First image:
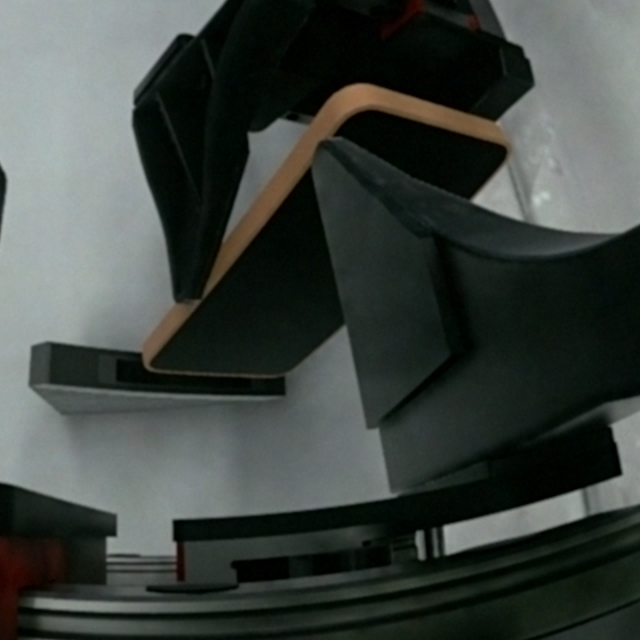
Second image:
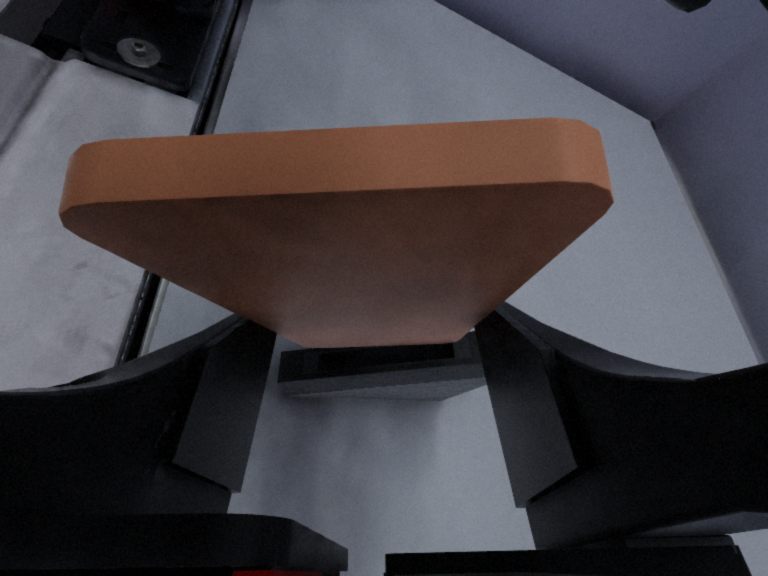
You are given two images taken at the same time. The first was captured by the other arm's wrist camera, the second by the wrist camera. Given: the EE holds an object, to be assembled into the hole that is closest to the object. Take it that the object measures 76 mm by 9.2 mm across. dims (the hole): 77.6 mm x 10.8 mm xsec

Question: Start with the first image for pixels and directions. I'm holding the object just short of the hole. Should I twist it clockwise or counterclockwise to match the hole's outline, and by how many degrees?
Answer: Counterclockwise, 2 degrees.

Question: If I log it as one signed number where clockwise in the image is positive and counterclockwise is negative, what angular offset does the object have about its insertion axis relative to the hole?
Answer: 2°

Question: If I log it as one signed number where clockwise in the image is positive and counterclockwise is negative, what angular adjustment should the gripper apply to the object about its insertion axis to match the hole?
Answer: -2°

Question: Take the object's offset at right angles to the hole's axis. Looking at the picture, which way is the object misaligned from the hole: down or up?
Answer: Up

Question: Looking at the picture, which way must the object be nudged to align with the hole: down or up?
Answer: Down

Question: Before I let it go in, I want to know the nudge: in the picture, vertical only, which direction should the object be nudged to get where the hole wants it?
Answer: Down

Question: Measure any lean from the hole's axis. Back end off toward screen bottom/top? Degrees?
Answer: Toward screen top, 21°

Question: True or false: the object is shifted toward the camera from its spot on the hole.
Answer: True

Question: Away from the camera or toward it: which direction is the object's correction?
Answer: Away from the camera.

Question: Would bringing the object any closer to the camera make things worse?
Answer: Yes
